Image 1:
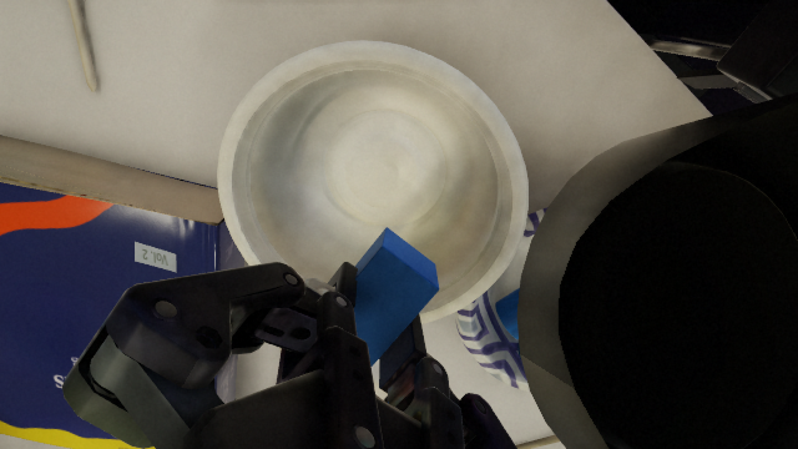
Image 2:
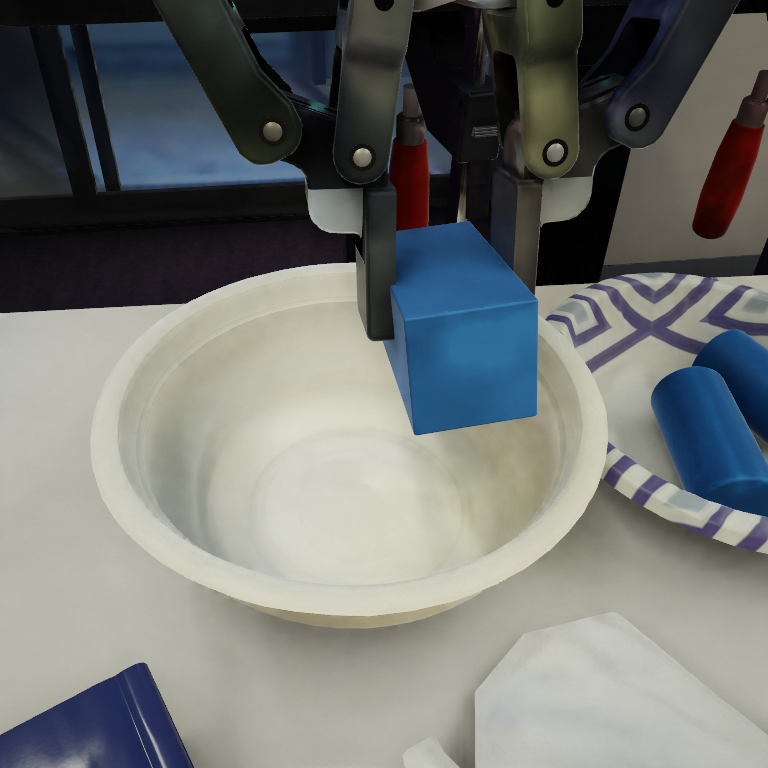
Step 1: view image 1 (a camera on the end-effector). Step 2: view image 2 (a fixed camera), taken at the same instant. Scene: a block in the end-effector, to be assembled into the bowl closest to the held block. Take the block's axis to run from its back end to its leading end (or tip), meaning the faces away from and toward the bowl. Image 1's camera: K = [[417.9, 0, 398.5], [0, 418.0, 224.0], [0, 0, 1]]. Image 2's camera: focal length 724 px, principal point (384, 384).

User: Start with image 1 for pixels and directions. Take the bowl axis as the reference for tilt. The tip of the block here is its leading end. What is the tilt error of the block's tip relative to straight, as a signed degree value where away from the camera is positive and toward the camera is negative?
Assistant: +13°
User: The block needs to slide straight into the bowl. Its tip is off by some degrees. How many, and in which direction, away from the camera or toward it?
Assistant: 13 degrees, away from the camera.
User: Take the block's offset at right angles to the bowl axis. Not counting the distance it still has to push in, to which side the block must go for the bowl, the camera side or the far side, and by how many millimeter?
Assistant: To the camera side, 29.7 mm.
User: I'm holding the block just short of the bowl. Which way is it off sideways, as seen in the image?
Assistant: Right.
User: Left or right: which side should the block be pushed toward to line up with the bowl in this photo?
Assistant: left
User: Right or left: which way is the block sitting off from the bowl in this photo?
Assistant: right
